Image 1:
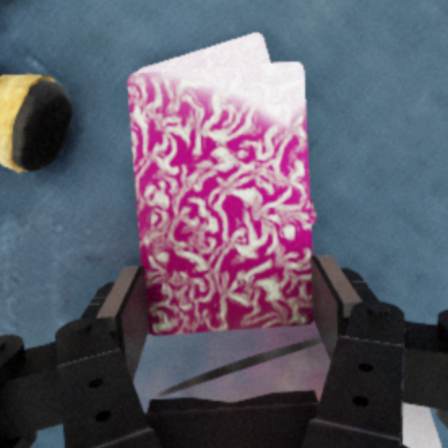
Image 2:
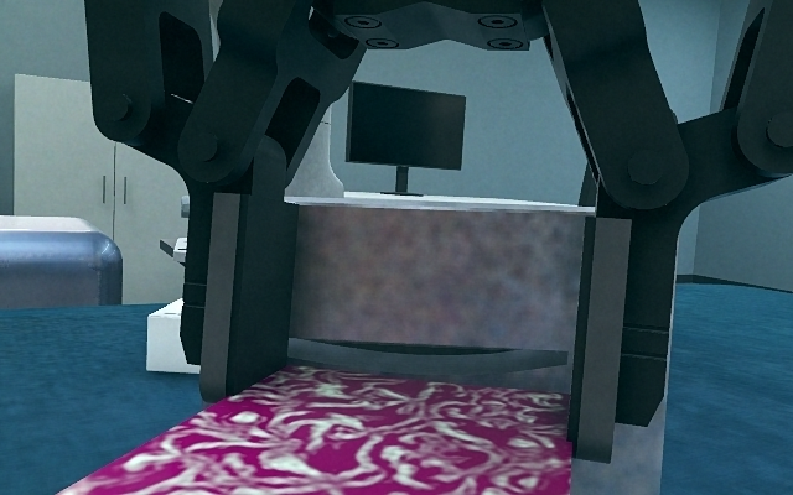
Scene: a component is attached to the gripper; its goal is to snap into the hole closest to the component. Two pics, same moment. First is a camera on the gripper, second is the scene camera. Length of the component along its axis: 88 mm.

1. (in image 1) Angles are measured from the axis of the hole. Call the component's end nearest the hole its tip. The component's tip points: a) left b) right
a

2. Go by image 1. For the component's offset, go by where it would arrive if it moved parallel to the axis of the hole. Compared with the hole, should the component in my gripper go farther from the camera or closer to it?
It should go closer to the camera.

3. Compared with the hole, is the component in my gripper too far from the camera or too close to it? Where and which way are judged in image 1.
It's too far from the camera.
